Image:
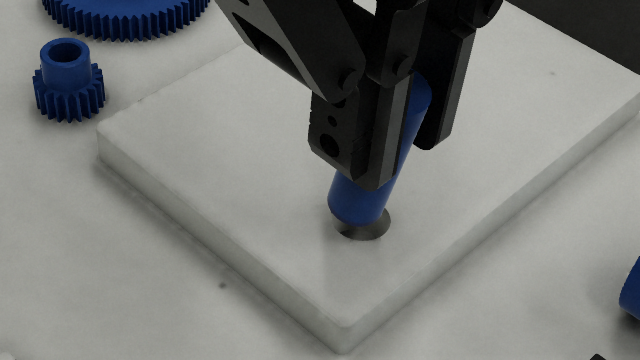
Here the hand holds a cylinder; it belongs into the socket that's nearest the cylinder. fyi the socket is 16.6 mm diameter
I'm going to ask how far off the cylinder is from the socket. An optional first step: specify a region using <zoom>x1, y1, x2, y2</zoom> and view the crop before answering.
<zoom>280, 160, 420, 300</zoom>
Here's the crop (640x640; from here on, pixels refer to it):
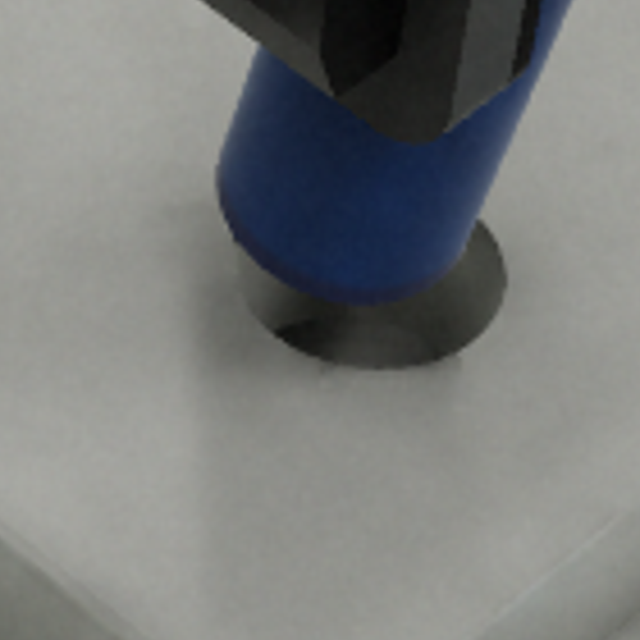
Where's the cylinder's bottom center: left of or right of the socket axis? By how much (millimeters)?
2.2 mm left
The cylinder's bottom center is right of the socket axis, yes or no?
no
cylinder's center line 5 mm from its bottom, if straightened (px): [349, 141]
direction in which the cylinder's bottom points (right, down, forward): [-0.20, 0.58, 0.79]
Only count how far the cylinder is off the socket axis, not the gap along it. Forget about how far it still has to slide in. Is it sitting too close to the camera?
Yes
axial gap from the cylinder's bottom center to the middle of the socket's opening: 7.8 mm
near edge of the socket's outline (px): [357, 366]
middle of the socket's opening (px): [369, 266]
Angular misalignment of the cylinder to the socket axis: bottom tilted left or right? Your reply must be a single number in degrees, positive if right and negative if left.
-9
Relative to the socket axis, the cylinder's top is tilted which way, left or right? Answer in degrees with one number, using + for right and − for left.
9
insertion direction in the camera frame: [-0.06, 0.71, 0.70]
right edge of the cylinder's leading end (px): [469, 227]
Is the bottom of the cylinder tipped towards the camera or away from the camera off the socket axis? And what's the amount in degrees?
8° away
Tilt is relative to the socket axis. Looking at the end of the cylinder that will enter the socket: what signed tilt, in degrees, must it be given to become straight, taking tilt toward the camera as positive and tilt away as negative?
8°
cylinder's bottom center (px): [342, 198]
